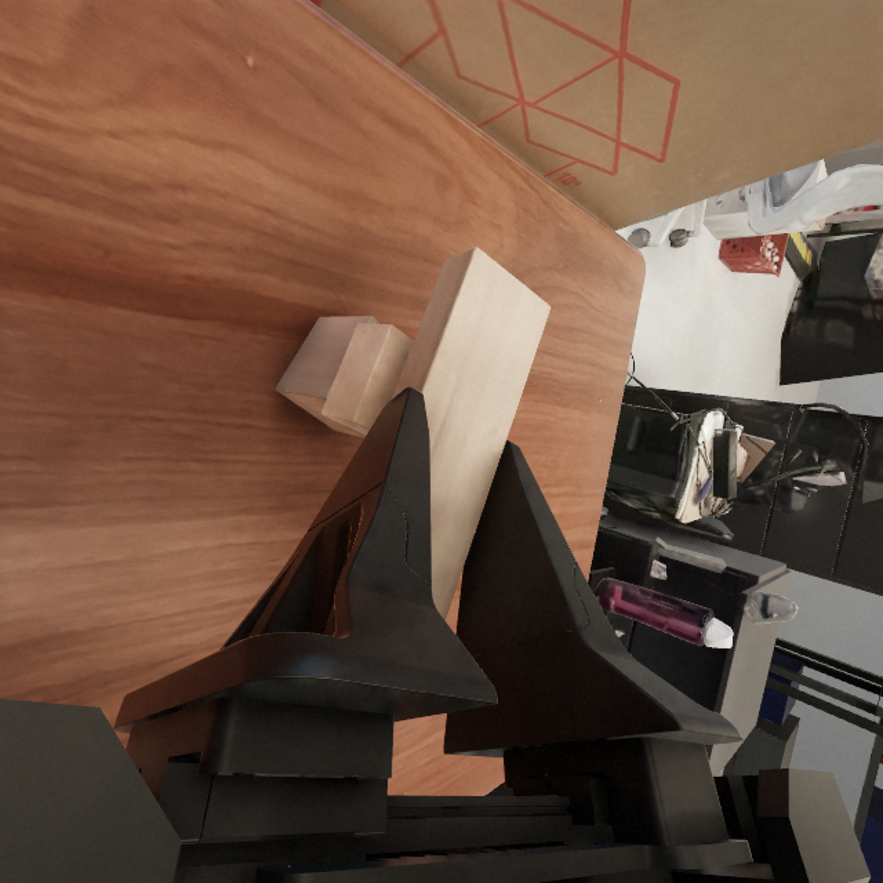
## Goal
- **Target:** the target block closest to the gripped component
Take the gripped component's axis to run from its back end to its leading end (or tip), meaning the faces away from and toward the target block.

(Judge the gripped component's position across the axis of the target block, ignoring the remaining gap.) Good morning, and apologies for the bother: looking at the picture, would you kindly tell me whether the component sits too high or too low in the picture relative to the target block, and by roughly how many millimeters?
Too low, by 9.8 mm
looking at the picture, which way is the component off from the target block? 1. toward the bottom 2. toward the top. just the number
1
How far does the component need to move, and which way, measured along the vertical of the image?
9.8 mm toward the top
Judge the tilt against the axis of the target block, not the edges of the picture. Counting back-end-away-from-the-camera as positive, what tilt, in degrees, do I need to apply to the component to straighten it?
13 degrees
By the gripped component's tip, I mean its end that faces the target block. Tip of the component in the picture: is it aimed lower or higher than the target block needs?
lower
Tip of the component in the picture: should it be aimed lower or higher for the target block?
higher
